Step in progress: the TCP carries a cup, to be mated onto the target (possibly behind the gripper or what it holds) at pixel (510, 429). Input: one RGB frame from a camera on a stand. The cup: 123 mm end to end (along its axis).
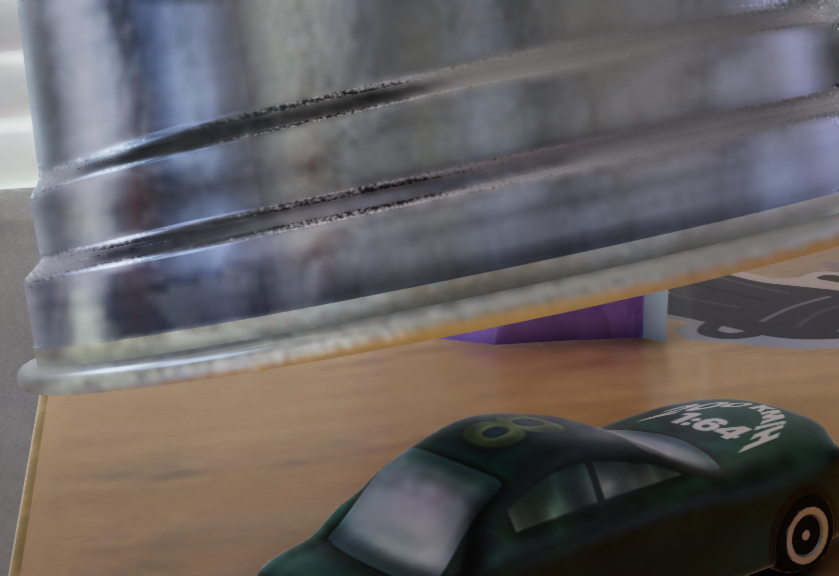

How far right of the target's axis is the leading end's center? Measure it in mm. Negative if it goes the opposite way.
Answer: -2.9
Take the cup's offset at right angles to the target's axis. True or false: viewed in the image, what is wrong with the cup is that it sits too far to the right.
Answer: False
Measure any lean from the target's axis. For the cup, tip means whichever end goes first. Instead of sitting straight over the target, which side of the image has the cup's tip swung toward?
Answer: Right
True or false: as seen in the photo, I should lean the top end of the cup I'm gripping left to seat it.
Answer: False
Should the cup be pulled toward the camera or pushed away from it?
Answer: pulled
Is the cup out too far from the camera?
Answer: Yes
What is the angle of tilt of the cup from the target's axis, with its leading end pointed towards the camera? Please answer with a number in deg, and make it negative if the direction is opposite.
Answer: +11
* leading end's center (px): x=473, y=295
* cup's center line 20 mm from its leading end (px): x=435, y=108
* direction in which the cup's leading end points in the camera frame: [0.20, 0.98, 0.05]
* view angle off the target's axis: 71°
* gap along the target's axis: 14.9 mm
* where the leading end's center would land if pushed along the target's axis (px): x=483, y=428
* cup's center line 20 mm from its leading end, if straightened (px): x=459, y=106
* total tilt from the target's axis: 13°
